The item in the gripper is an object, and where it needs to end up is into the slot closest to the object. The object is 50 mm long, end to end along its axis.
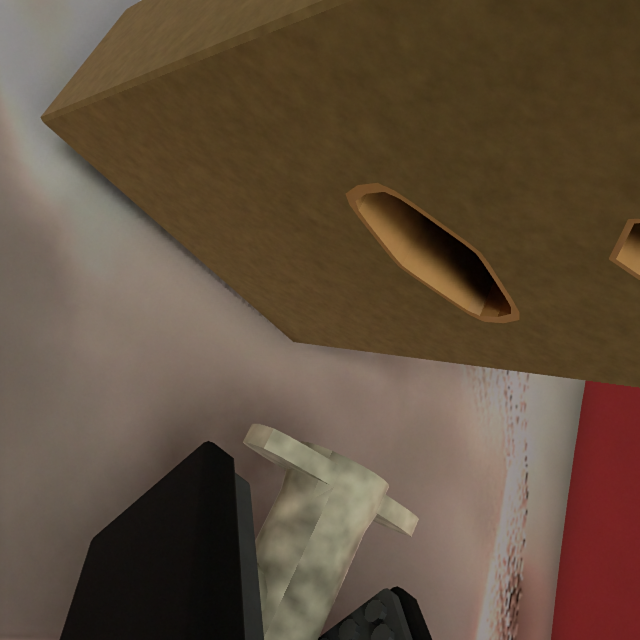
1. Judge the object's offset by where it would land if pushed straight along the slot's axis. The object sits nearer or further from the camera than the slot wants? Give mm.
Further, 7 mm.
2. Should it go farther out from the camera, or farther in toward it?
Farther in toward the camera, 7 mm.
